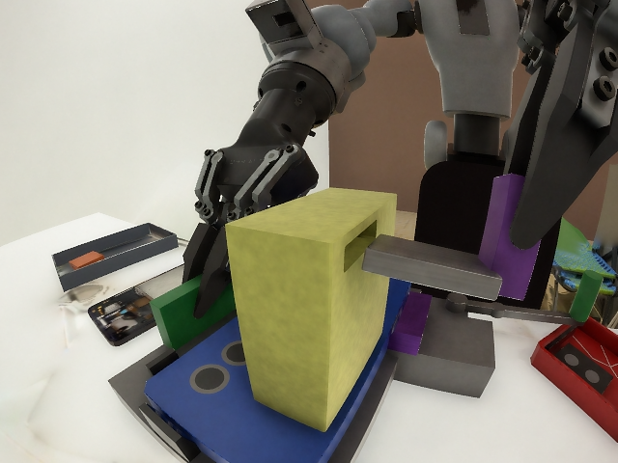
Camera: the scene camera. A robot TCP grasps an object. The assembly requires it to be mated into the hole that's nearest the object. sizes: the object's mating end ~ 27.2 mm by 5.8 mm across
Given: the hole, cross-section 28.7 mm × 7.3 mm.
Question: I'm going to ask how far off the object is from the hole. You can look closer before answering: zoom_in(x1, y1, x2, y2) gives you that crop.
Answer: zoom_in(330, 160, 610, 440)
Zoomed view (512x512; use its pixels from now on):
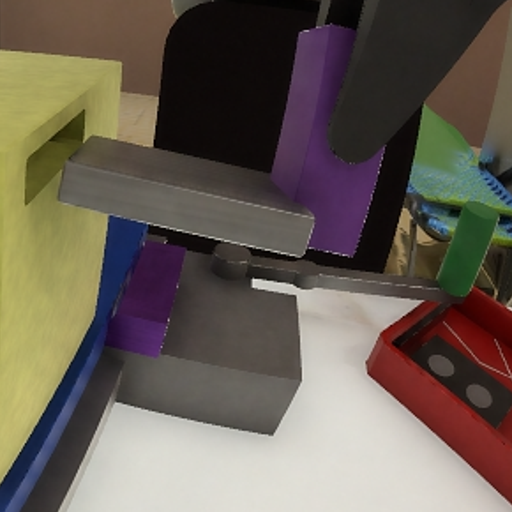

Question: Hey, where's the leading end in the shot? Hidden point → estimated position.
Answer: (75, 162)

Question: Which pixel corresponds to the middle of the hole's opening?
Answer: (59, 151)

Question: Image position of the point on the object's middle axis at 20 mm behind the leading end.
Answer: (202, 191)

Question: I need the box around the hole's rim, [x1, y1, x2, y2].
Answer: [24, 107, 85, 208]

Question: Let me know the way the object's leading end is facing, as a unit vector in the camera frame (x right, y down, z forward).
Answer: [-0.92, -0.21, 0.34]

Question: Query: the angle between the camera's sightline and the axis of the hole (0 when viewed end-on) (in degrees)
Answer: 73

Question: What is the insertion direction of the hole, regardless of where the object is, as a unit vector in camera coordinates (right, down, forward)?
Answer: [-0.87, -0.14, 0.47]

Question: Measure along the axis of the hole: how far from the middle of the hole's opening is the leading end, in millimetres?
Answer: 3.4 mm

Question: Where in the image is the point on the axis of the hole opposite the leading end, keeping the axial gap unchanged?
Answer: (80, 154)

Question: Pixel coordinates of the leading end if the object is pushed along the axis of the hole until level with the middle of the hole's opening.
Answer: (54, 159)

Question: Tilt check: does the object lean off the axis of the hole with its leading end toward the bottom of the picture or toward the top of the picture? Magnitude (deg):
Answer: 3° up

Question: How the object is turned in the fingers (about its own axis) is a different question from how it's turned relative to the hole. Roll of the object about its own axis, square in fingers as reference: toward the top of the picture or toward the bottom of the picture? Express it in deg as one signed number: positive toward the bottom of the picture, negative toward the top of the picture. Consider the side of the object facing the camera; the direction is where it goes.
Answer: 1

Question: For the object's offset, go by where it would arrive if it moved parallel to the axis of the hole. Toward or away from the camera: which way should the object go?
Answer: Away from the camera

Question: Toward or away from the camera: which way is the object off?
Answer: Toward the camera

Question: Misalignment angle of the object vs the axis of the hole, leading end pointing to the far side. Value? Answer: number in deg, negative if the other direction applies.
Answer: -8

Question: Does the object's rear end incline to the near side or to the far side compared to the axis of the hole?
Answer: Far side

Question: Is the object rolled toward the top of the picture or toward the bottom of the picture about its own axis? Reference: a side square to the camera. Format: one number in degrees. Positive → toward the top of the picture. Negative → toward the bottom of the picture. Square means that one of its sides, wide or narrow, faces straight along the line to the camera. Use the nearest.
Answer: -12

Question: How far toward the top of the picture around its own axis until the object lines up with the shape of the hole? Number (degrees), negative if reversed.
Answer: -11
